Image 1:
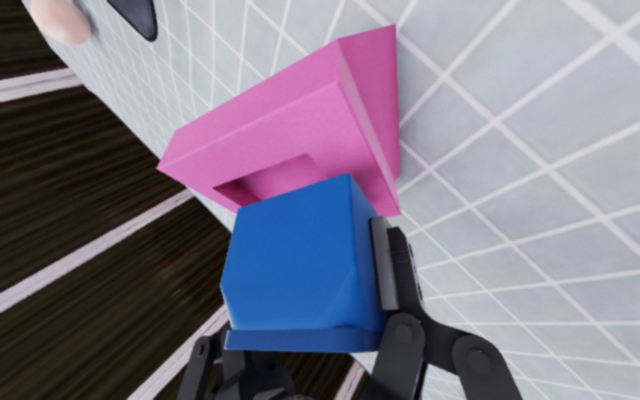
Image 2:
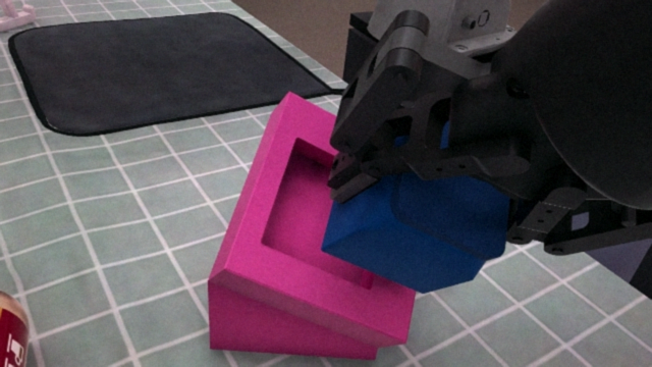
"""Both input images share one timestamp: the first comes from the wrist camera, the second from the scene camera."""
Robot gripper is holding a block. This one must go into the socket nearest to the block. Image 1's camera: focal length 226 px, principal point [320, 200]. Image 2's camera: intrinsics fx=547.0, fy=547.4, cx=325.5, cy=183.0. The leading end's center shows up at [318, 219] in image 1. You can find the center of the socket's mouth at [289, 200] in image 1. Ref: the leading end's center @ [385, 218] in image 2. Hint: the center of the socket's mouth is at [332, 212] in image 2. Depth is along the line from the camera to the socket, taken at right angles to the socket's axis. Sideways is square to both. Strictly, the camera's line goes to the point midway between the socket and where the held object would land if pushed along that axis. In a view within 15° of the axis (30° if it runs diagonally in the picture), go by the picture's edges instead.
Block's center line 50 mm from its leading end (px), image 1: [317, 321]
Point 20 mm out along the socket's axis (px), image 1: [286, 229]
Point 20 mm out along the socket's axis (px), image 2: [350, 200]
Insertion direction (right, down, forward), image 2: [-0.44, 0.33, 0.84]
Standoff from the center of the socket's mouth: 18.5 mm
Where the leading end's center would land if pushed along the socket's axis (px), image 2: [367, 227]
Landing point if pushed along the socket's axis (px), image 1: [319, 192]
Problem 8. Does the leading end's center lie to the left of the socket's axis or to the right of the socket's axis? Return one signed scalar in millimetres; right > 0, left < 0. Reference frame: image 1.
18.4
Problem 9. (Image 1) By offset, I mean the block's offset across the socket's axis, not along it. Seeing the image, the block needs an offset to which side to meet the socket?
The left
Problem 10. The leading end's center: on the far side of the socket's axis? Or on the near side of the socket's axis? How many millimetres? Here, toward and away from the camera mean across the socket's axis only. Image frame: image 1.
Near side, 12.3 mm
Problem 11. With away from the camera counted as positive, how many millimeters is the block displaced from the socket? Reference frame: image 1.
-12.3 mm
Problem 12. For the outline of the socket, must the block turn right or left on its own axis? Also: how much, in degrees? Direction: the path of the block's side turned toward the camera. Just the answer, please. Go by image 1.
Right, 1°
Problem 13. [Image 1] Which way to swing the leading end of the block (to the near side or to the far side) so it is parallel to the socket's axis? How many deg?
Near side, 1°
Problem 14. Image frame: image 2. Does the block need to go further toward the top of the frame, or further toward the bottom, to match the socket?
Further toward the top
